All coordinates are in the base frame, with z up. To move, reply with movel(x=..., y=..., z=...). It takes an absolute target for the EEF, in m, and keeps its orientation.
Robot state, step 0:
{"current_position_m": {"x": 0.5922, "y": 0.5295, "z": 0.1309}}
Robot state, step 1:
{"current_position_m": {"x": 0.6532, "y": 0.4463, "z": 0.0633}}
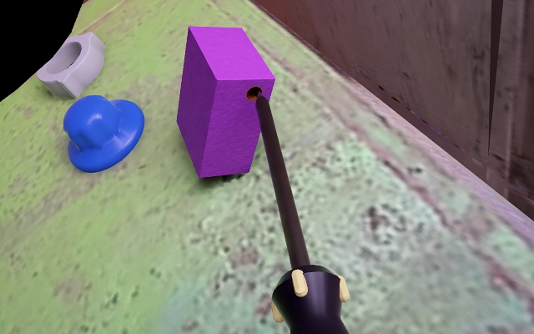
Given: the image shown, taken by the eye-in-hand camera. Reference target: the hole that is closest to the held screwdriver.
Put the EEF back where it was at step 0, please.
movel(x=0.5922, y=0.5295, z=0.1309)
